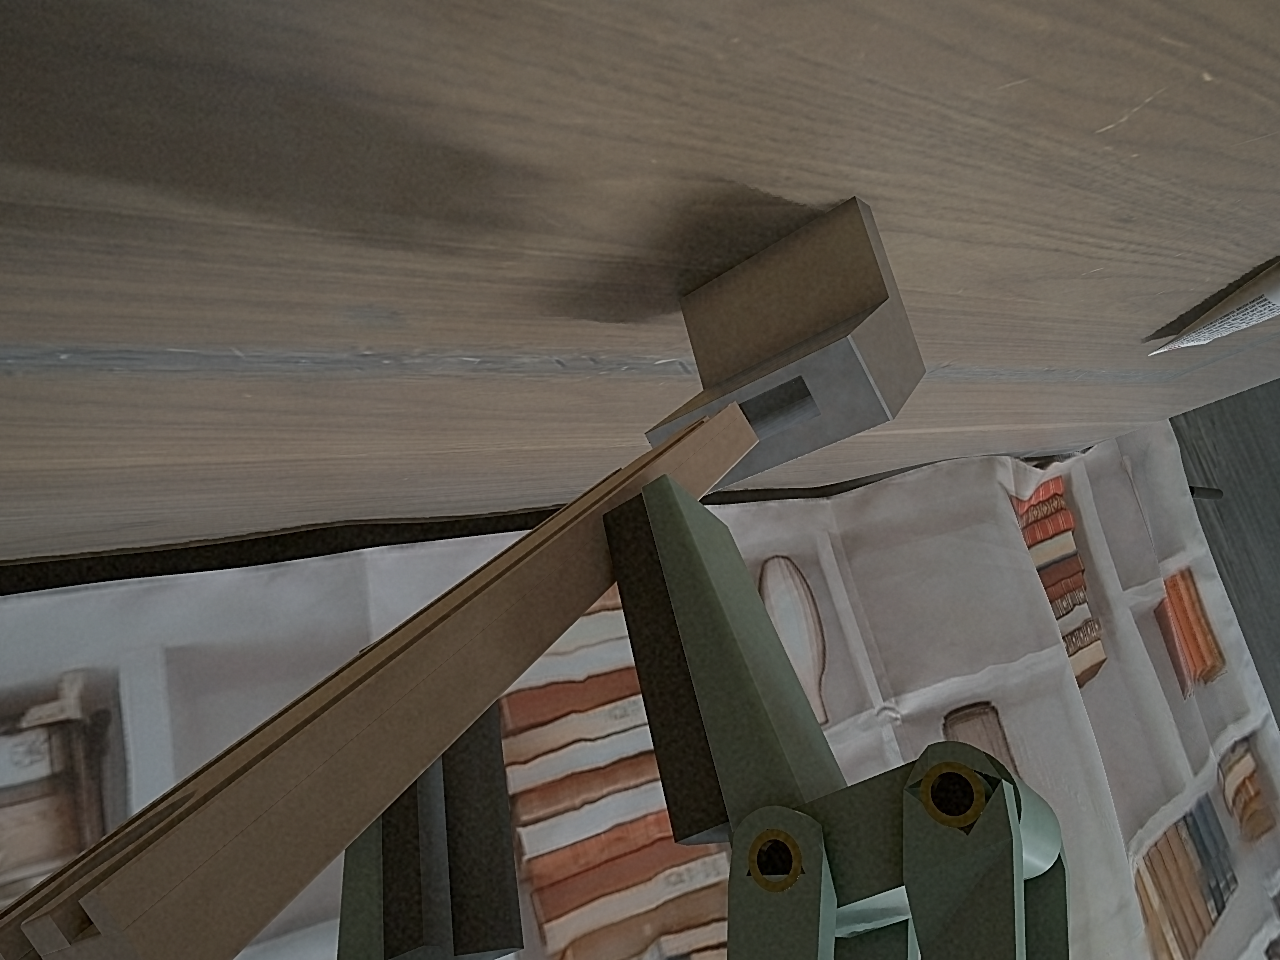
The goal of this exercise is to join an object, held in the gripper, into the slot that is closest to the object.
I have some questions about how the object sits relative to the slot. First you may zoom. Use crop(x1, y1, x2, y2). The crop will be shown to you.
crop(240, 220, 950, 930)
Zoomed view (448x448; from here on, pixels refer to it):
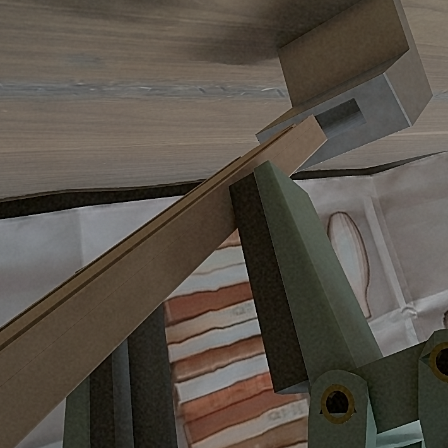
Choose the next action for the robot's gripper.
Tilt the object's tail end 4° left and 5° toward the bottom of the picture, pivoting on its leading end. Twist it 4° clockwise, as seen from its tail end. Move the object 4 mm right and 2 mm toward the bottom of the picture. Then slide it straight in.
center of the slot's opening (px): [321, 127]
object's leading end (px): [293, 137]
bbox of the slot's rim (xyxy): [279, 97, 367, 154]
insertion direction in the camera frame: [0.47, -0.38, 0.80]
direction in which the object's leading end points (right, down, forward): [0.41, -0.32, 0.86]
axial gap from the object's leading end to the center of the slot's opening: 20 mm
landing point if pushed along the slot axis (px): [312, 122]
